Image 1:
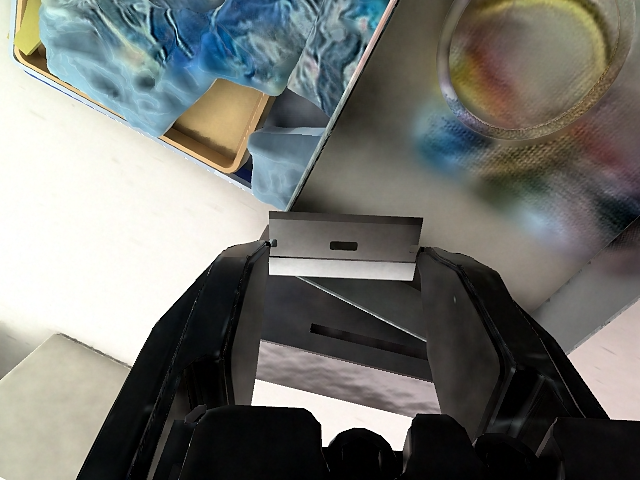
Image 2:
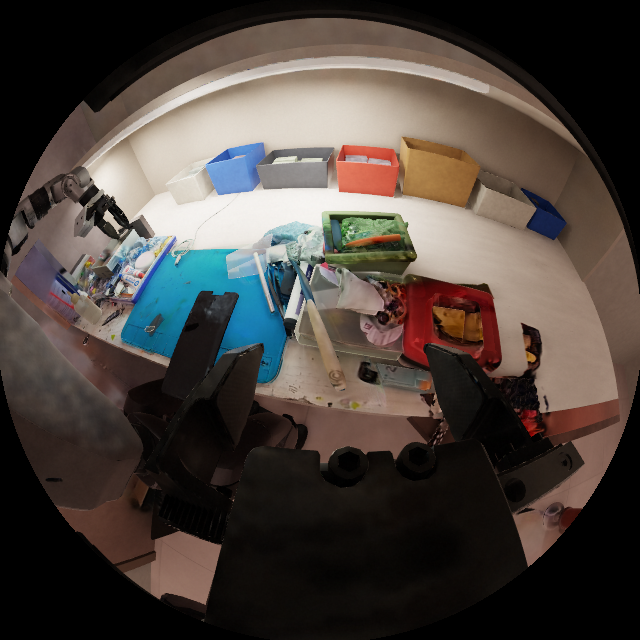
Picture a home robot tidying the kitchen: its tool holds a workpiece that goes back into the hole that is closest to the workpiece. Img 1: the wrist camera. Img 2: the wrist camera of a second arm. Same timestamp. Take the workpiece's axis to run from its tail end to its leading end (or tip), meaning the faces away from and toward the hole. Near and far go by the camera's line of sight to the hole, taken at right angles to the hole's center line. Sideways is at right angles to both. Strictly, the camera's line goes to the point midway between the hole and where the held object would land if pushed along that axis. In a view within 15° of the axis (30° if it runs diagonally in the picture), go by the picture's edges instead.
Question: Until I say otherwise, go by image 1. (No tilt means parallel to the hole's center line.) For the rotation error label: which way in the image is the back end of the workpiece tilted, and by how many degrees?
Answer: Left, 7°
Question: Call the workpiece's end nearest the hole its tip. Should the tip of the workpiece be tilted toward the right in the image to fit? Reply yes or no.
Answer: no
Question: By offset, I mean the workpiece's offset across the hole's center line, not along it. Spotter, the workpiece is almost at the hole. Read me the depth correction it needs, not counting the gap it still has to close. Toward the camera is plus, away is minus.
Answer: -9 mm
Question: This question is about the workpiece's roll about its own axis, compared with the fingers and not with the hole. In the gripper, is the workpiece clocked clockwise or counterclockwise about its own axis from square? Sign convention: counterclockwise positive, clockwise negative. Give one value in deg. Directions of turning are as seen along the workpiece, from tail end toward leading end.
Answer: 1
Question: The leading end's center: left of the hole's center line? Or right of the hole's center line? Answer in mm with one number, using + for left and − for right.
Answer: 15
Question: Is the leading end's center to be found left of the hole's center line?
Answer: Yes
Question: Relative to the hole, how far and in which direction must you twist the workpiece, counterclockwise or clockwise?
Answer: Twist it 8° clockwise.
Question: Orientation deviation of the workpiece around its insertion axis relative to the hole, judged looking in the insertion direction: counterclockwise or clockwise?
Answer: counterclockwise
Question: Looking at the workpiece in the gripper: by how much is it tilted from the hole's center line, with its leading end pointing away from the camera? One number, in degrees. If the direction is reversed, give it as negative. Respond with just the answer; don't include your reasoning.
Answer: 0
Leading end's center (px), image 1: [340, 277]
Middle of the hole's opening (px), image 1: [374, 342]
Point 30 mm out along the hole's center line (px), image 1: [399, 269]
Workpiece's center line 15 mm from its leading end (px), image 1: [345, 229]
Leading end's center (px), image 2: [125, 231]
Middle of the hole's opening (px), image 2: [127, 228]
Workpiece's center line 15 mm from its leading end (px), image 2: [123, 235]
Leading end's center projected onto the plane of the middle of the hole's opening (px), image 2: [130, 224]
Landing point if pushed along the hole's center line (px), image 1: [323, 347]
